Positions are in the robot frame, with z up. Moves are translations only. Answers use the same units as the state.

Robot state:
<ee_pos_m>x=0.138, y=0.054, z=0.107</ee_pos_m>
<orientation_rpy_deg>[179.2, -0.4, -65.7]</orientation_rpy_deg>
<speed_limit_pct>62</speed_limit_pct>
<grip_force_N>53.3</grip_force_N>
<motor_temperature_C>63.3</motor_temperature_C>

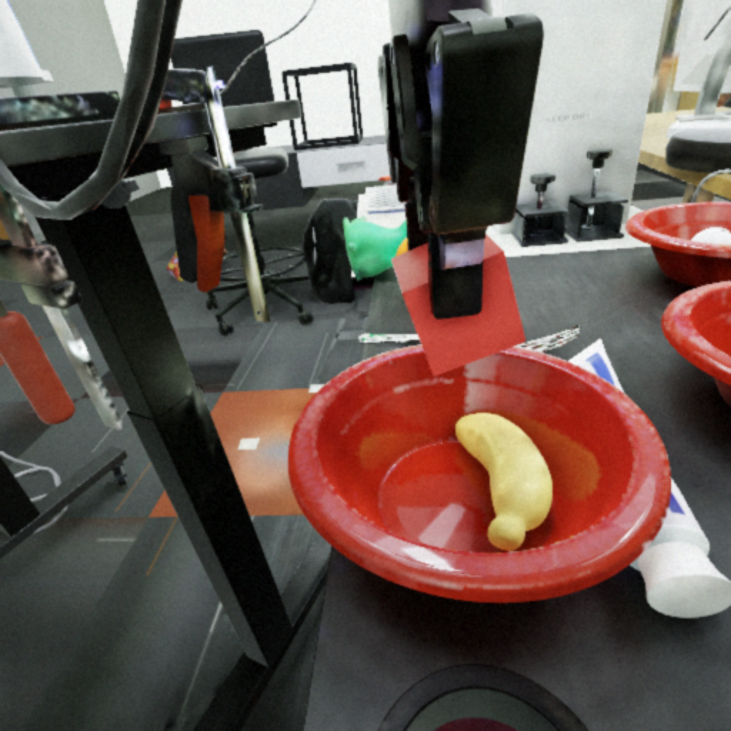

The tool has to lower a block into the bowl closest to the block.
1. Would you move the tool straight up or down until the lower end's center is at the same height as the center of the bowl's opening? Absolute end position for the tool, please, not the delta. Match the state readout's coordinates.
x=0.138, y=0.054, z=0.077
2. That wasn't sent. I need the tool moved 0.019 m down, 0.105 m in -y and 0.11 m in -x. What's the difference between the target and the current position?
x=-0.110, y=-0.105, z=-0.019
